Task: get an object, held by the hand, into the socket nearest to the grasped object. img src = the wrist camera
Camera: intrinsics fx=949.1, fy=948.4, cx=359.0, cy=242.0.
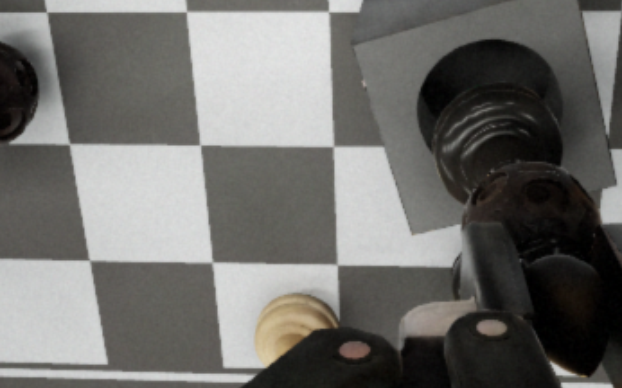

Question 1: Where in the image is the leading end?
(492, 139)
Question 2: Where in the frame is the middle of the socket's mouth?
(489, 111)
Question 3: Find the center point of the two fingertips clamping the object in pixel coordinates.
(546, 271)
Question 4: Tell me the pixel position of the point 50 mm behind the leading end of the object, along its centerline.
(532, 244)
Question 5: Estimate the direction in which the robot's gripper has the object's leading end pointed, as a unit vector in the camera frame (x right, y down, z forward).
[-0.03, -0.49, 0.87]
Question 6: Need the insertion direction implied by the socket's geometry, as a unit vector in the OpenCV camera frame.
[0.07, -0.47, 0.88]
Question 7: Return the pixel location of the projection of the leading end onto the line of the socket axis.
(490, 113)
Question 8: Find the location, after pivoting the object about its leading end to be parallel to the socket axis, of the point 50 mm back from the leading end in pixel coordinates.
(506, 237)
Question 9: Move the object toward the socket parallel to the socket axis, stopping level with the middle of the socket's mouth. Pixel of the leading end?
(492, 137)
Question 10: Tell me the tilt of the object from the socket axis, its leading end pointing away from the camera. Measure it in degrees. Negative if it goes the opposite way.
-3
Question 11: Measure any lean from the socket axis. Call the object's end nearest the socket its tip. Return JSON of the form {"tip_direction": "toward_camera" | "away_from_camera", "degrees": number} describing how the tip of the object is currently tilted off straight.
{"tip_direction": "toward_camera", "degrees": 3}
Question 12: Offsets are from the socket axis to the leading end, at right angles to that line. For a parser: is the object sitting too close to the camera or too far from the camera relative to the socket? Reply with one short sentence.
It is too far from the camera.
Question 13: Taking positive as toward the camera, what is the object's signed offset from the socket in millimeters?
-6.5 mm
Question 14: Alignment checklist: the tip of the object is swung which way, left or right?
left
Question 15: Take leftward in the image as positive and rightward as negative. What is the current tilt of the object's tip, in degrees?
5°
